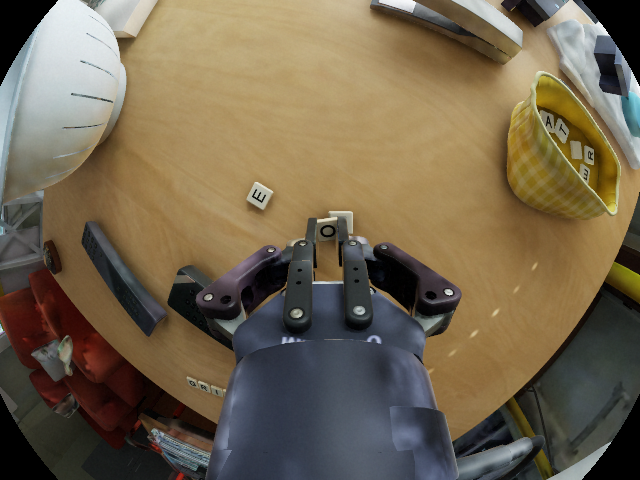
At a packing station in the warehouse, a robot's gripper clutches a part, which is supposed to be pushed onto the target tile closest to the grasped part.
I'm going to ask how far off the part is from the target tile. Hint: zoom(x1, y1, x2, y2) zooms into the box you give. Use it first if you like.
zoom(280, 180, 380, 280)
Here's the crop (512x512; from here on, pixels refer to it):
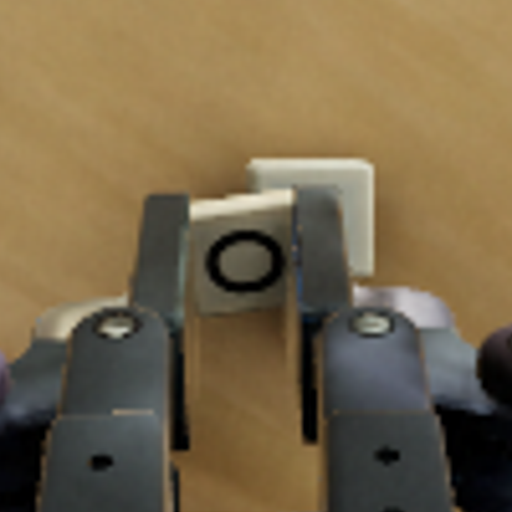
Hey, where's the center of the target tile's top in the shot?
(313, 222)
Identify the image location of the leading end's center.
(244, 249)
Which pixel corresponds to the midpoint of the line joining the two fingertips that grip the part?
(244, 249)
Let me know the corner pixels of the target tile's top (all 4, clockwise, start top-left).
(252, 163), (373, 163), (373, 281), (255, 280)
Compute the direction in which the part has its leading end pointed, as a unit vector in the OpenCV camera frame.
[0.02, -0.53, 0.85]
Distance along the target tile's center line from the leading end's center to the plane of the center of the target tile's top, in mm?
Hard to tell when looking along the axis: probably 0 to 16 mm. A look from the side would help.
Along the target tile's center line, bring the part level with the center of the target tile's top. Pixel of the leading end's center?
(248, 238)
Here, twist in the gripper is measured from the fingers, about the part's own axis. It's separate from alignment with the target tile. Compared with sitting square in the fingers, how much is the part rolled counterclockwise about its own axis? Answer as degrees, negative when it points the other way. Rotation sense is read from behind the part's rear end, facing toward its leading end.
+8
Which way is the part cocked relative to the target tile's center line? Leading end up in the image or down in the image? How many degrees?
Unclear from this view: probably between 33° up and 13° down. I'd look again from closer, or from another side.
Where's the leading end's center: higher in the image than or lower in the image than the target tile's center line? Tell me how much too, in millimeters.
lower, 3 mm
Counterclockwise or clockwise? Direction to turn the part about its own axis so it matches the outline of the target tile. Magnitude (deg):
clockwise, 7°
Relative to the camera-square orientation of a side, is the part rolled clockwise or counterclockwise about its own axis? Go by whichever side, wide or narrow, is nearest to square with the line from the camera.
counterclockwise
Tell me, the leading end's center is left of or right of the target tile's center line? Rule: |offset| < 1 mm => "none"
left
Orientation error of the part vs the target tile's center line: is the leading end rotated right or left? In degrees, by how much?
Hard to tell from this view: somewhere between 42° left and 4° right. A closer look or another angle would help.
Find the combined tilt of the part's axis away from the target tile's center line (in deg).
17°
